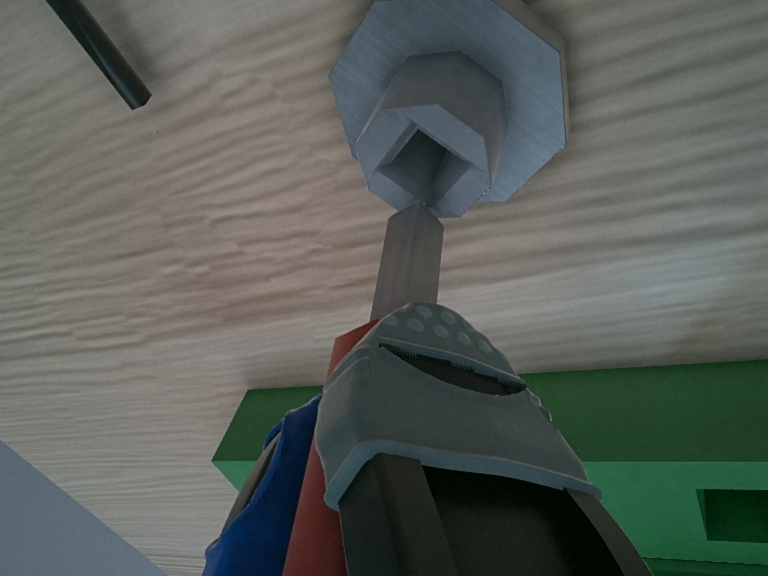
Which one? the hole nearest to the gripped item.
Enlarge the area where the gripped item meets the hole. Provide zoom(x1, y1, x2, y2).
zoom(210, 90, 520, 400)
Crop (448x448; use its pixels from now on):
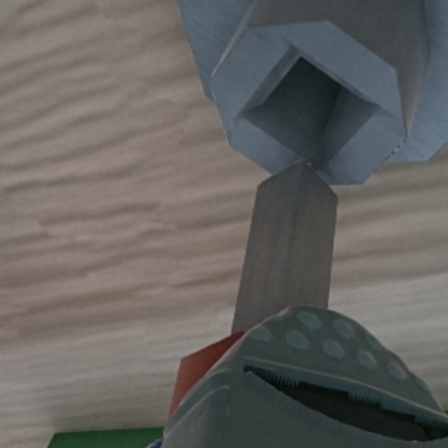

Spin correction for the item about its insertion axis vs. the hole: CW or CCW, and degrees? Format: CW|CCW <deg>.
CCW 19.1

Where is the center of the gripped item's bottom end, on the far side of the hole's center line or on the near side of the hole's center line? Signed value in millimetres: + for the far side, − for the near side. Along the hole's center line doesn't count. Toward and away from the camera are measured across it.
+8.6

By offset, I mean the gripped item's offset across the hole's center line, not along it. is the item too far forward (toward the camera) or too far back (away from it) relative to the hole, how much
too far back, 8.6 mm

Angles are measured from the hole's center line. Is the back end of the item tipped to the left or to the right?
right

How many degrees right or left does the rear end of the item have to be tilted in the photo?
8.3° left.
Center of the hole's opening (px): (307, 110)
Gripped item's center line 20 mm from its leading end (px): (283, 293)
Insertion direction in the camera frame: [0.26, -0.68, 0.68]
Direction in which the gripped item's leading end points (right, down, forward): [0.12, -0.71, 0.69]
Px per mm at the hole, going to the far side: 6.6
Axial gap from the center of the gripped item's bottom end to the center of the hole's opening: 3.3 mm
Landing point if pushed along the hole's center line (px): (304, 167)
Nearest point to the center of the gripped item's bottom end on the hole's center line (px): (301, 125)
